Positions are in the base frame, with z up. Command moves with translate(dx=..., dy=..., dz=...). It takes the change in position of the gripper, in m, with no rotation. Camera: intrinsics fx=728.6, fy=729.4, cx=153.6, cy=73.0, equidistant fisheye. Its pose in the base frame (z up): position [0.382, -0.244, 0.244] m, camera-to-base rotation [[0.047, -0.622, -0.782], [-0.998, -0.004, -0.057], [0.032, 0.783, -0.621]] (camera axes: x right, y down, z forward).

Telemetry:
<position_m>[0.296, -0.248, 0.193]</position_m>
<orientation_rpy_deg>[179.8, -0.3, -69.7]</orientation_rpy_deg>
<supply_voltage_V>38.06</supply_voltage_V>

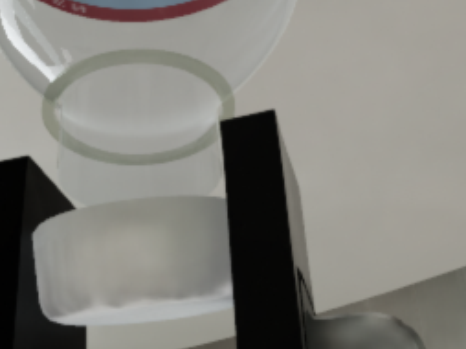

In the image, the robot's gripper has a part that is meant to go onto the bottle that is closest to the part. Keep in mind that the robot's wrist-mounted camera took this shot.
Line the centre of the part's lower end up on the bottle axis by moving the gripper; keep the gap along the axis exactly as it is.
translate(dx=0.000, dy=0.000, dz=0.000)
